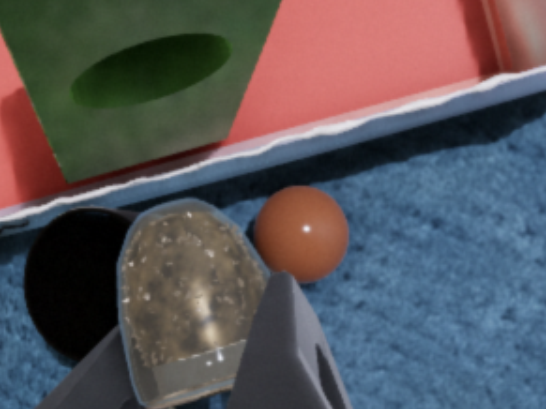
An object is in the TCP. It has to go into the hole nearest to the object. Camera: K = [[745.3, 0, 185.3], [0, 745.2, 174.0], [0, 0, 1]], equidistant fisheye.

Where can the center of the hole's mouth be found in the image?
(151, 73)
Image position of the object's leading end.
(167, 208)
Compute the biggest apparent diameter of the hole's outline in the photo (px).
169 px
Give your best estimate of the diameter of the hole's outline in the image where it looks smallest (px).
58 px
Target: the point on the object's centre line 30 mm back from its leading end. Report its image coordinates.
(214, 363)
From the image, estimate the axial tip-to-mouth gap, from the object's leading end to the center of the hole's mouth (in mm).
22.7 mm
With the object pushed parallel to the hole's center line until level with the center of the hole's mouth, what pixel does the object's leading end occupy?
(133, 97)
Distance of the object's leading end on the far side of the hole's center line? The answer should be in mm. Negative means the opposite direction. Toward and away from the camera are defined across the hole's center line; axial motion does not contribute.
+10.3
